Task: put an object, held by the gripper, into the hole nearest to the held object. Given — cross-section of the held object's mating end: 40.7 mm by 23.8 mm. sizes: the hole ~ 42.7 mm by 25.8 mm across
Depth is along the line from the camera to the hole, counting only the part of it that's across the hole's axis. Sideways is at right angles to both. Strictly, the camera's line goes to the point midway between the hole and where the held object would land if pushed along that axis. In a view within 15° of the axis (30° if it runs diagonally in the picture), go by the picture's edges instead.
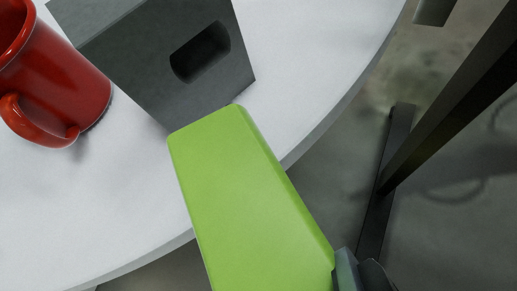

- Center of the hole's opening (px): (202, 53)
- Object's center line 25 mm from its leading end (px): (231, 179)
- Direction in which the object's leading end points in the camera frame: [-0.43, -0.82, 0.37]
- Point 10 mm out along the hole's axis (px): (211, 61)
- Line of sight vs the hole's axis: 42 degrees
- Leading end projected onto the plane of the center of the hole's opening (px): (149, 64)
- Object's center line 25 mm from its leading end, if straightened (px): (244, 168)
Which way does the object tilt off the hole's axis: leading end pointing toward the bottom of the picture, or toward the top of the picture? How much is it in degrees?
17 degrees up
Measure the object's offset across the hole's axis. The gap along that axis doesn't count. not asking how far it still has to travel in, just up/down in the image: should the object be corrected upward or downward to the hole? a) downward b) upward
b
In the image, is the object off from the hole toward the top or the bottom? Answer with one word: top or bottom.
bottom
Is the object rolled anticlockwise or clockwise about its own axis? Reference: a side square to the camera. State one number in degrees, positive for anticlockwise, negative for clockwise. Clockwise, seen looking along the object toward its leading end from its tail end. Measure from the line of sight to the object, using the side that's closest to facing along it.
7
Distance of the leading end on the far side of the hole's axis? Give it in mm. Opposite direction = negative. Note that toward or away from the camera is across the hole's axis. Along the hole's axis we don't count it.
-21.1
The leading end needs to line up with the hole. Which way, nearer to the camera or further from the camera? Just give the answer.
Further
